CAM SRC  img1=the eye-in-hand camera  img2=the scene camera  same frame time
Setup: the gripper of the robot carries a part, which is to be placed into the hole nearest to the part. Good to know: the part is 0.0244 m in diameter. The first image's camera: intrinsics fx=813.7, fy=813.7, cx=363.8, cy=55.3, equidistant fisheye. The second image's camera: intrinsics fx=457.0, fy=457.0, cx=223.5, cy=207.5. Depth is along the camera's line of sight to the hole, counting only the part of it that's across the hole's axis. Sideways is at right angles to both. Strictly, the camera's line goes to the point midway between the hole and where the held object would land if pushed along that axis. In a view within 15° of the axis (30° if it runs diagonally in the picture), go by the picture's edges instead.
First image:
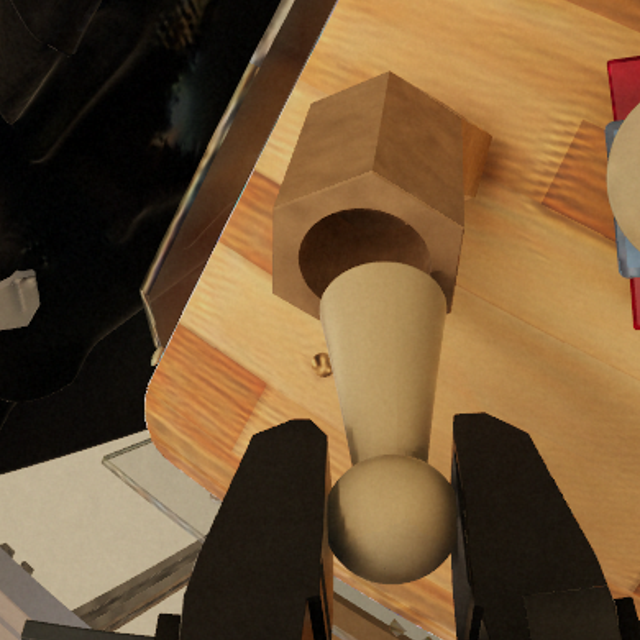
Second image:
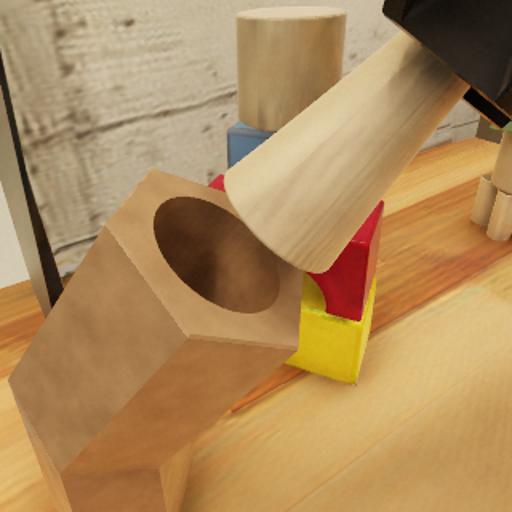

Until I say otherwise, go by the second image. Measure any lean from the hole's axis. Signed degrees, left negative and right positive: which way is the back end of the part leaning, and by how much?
+3°
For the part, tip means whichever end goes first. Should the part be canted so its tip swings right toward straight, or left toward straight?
Right
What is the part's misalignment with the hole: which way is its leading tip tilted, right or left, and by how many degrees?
Left, 3 degrees
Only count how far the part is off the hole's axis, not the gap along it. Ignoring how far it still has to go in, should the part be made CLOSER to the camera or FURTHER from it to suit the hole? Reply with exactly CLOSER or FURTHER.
CLOSER
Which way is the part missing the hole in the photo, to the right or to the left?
It's missing it to the right.
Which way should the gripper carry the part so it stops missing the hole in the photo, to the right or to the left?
It should carry it to the left.
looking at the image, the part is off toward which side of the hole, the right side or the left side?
the right side
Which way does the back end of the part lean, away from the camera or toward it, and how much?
Away from the camera, 6 degrees.
